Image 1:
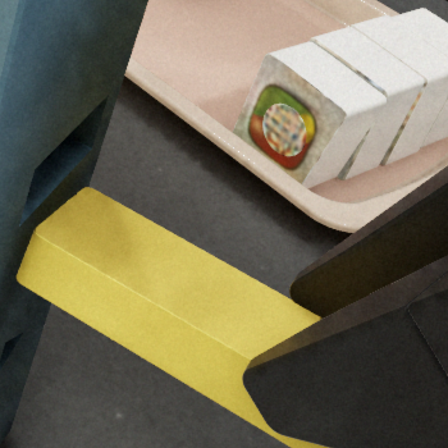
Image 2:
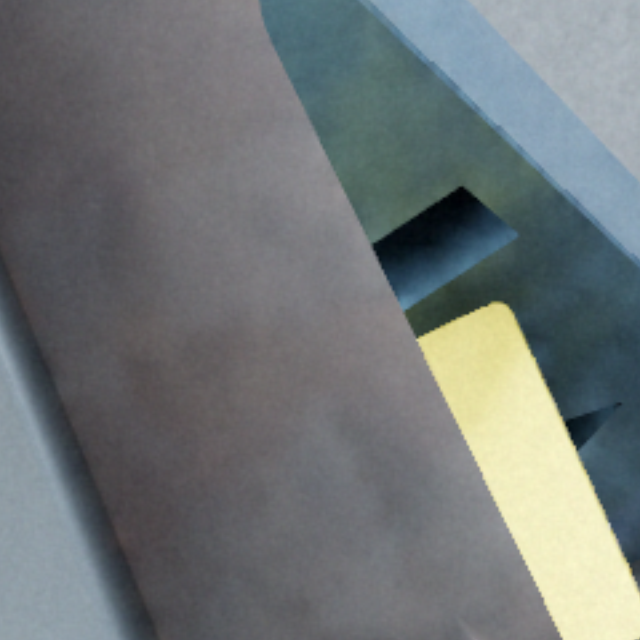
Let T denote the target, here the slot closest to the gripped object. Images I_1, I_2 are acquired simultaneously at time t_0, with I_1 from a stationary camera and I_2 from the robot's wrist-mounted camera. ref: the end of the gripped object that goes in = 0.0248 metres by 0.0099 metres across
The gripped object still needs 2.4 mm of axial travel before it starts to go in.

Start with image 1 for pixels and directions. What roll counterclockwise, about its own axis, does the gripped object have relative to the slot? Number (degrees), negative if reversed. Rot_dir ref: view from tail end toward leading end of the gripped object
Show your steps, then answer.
Across its leading end, its midline runs from (40, 251) to (59, 205)
Matched to the slot, that would run from (44, 248) to (56, 208)
So it's rolled about 14° clockwise
Answer: -14
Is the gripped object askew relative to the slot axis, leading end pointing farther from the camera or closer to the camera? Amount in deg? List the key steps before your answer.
If it were straight, the gripped object would be seen about 77° from end-on
It's seen about 77° from end-on
Its tail end leans 77 - 77 = 0°
Answer: 0°
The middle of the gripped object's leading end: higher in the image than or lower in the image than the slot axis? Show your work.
Leading end at (50, 229), slot at (65, 158)
Gap along the axis ≈ 2.4 mm
Pushed straight in, it lands at (38, 222)
Its miss has a component of 69.2 px down in the image
Scale that way ≈ 5.74 px/mm
Offset = 69.2 / 5.74 = 12.1 mm
Answer: lower
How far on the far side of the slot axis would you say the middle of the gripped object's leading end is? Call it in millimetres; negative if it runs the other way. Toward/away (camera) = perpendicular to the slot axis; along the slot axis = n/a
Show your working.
Image 1: leading end at (50, 229), slot at (65, 158)
Image 2: leading end at (407, 366), slot at (376, 287)
Let g be the gap along the axis, d the offset away from image 1's camera, and s the offset downward in image 1
s ≈ 12.0 mm
In image 1 it looks 3.4 mm out along the axis: 0.97 g + 0.24 d - 0.01 s = 3.4
In image 2 it looks -0.2 mm across the axis (right is positive): 0.92 d - 0.38 s = -0.2
Solving: g = 2.5 mm, d = 4.7 mm
Answer: 4.7
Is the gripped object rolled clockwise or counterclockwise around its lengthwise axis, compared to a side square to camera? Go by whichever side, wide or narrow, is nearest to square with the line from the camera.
counterclockwise
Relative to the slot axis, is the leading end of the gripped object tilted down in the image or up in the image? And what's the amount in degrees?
up, 1°
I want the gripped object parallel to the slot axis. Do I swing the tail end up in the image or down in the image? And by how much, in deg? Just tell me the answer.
up, 1°
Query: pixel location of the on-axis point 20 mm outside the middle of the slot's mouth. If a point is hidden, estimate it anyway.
(168, 212)
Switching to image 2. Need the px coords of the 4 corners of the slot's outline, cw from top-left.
(228, 340), (461, 185), (520, 235), (298, 379)
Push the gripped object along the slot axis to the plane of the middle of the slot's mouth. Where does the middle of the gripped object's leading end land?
(399, 348)
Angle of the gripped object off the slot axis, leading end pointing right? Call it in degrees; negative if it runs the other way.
1
